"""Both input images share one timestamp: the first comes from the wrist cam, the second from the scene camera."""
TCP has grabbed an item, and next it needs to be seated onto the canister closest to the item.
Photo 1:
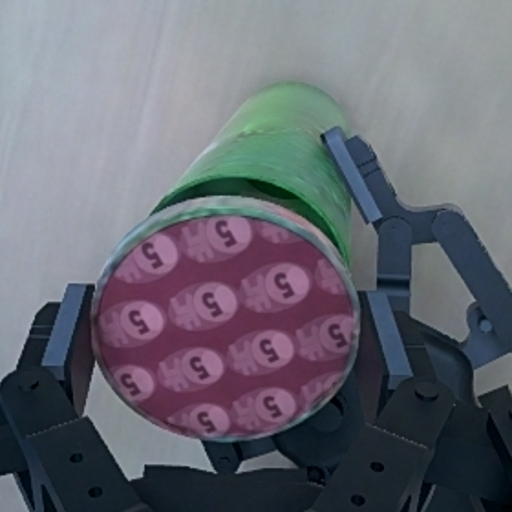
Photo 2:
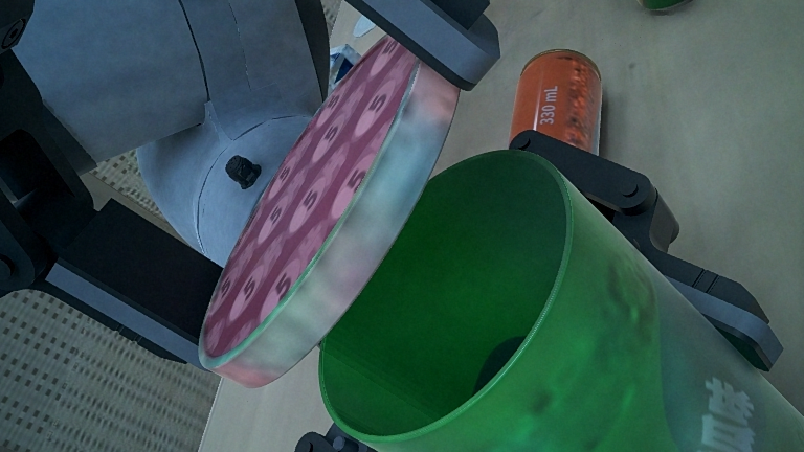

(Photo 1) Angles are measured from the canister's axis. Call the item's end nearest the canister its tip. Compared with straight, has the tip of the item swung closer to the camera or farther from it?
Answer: closer

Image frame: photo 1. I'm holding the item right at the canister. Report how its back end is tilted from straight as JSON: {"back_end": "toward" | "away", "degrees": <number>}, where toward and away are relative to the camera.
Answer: {"back_end": "away", "degrees": 2}

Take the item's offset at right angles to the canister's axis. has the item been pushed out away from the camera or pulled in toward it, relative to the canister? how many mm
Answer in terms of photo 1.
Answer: pushed out away from the camera, 0.8 mm

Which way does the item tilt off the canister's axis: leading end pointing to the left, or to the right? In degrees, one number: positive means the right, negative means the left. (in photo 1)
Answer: -11

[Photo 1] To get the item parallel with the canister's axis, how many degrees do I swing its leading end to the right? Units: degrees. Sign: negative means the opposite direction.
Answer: 11
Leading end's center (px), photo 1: (224, 317)
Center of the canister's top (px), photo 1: (237, 281)
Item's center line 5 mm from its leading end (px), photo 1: (224, 327)
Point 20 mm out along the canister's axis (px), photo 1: (227, 307)
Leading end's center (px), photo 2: (338, 209)
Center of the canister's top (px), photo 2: (429, 281)
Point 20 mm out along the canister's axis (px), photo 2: (358, 226)
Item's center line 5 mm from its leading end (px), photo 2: (316, 195)
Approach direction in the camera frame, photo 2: [0.68, 0.55, 0.49]
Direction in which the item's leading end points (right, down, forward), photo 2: [0.80, 0.50, 0.33]
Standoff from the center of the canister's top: 24.9 mm
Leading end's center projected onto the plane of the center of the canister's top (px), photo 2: (428, 278)
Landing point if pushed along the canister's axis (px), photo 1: (238, 284)

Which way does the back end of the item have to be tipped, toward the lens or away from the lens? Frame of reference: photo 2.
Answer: Toward the lens

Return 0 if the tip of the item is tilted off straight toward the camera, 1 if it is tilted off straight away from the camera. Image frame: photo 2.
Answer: 0

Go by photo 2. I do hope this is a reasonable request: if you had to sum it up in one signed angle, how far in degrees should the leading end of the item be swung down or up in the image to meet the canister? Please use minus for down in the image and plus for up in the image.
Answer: -6°

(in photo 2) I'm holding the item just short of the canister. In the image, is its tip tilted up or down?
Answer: Up
